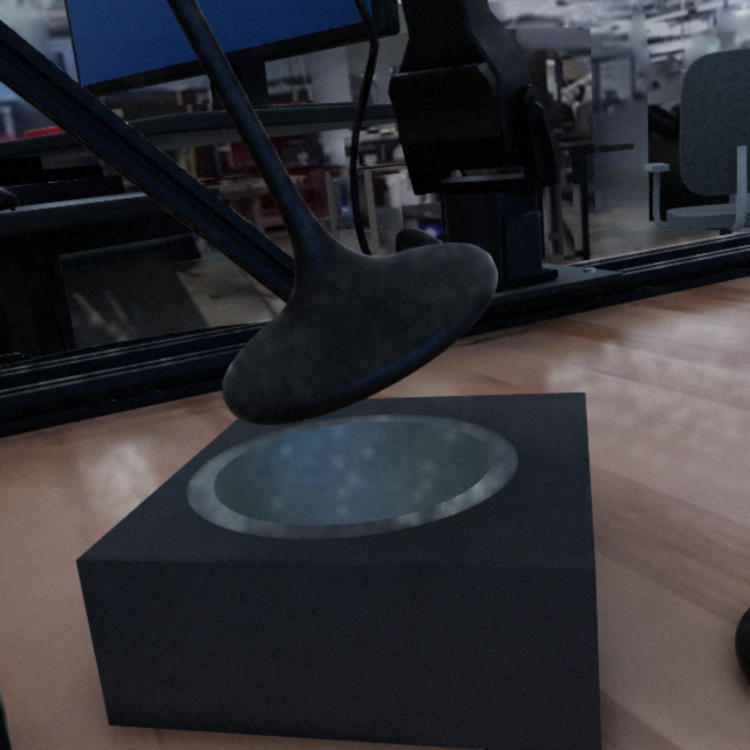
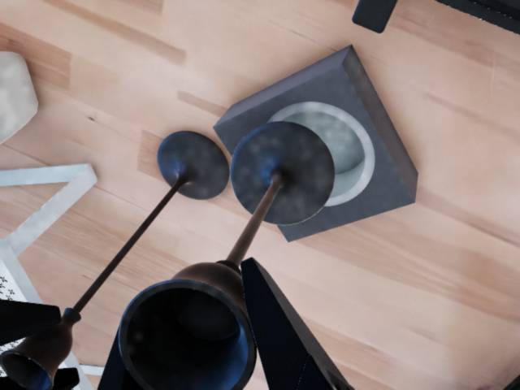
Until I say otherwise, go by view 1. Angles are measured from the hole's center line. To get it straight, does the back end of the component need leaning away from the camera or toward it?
Away from the camera
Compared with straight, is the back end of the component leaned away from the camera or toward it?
Toward the camera
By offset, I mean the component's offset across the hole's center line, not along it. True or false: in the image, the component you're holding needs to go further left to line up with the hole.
True
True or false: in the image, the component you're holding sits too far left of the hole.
False
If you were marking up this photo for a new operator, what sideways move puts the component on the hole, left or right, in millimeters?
Left, 6 mm
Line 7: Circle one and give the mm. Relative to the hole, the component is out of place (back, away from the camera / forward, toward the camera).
Forward, toward the camera, 14 mm
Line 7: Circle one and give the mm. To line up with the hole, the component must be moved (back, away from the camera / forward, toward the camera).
Back, away from the camera, 14 mm
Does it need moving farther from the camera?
Yes.
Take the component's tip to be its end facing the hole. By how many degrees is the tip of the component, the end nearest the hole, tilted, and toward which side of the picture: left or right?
21.2° to the right
